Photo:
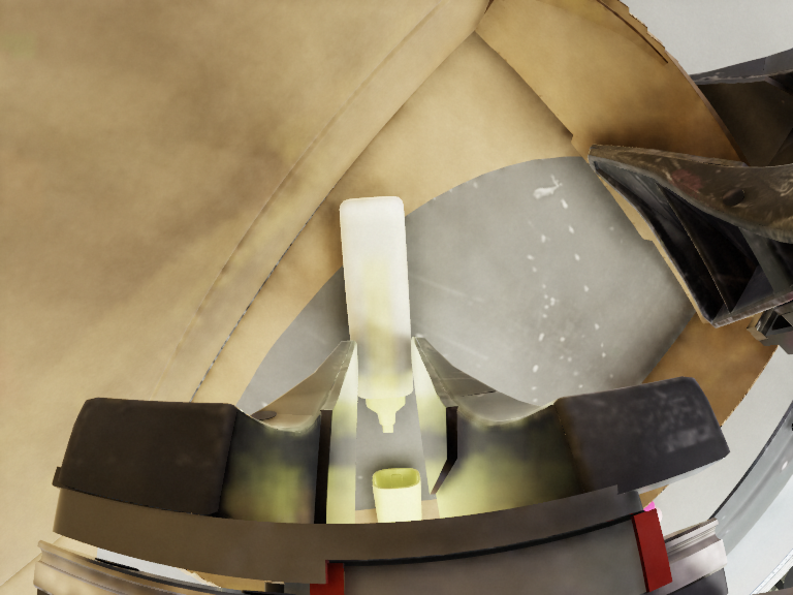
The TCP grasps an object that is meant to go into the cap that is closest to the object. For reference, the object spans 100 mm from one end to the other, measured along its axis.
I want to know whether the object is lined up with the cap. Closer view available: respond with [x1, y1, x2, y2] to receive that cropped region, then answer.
[310, 360, 480, 530]
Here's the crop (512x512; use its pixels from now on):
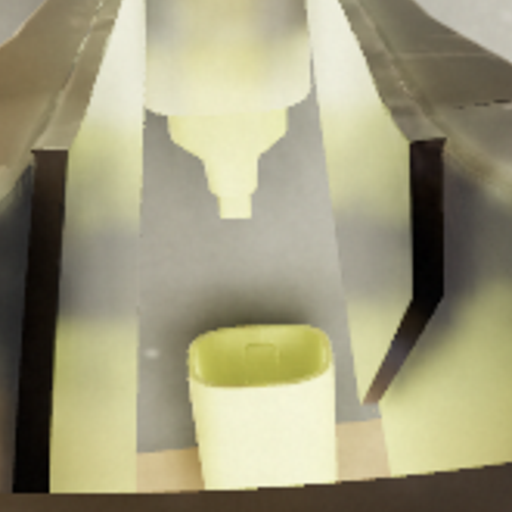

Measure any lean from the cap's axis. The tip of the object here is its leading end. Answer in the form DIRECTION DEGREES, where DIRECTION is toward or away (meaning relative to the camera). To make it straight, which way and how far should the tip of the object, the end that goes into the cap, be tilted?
toward 3

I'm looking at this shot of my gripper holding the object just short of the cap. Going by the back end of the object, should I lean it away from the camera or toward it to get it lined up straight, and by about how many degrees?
Away from the camera, 3°

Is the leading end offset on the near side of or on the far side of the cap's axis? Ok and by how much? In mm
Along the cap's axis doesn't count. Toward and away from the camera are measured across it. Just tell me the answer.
Near side, 2.9 mm

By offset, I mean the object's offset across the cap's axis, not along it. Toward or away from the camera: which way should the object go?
Away from the camera
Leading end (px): [235, 215]
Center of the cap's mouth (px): [259, 355]
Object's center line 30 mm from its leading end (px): [221, 40]
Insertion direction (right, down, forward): [0.07, 0.96, 0.26]
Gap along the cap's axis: 30.8 mm
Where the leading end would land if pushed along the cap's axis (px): [250, 367]
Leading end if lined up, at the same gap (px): [246, 204]
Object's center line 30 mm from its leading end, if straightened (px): [219, 35]
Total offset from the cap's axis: 3.3 mm
